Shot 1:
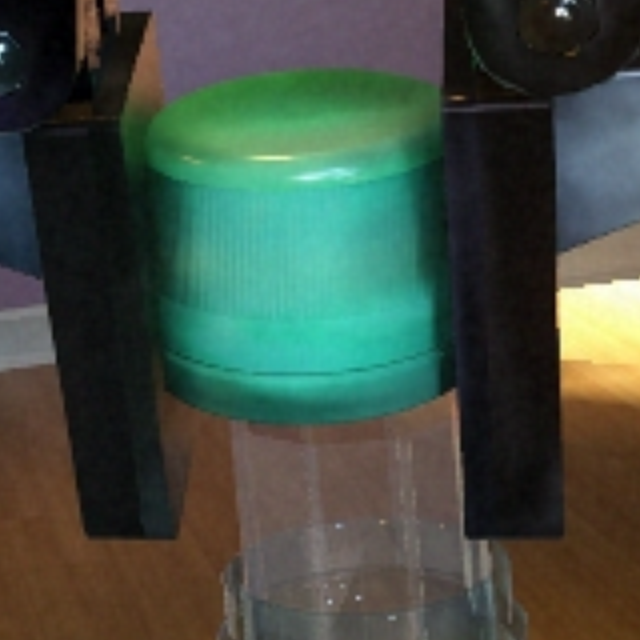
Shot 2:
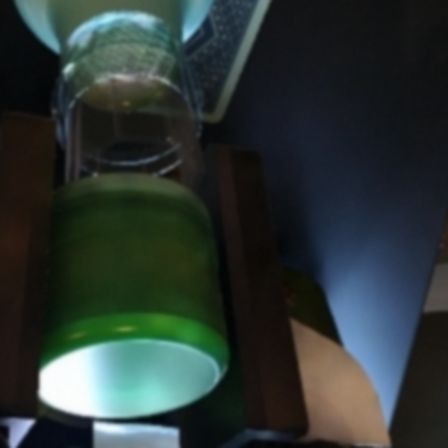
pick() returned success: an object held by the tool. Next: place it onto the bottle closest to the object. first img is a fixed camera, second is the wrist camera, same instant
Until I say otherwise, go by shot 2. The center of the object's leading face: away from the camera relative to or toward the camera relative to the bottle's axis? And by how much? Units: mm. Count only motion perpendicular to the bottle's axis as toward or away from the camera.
Away, 2 mm

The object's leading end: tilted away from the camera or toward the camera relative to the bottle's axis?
Toward

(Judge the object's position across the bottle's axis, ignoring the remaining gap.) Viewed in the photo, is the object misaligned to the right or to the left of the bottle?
Left

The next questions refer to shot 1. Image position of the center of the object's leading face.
x=314, y=357

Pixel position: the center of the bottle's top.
x=350, y=411

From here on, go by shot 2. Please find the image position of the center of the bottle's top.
x=135, y=186

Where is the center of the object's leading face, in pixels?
x=117, y=228

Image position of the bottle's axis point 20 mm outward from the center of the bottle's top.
x=146, y=307

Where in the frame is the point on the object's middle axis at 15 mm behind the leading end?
x=124, y=334

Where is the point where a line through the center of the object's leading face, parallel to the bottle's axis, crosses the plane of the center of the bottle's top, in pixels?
x=115, y=199

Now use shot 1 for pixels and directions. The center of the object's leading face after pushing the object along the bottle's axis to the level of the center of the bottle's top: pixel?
x=321, y=424
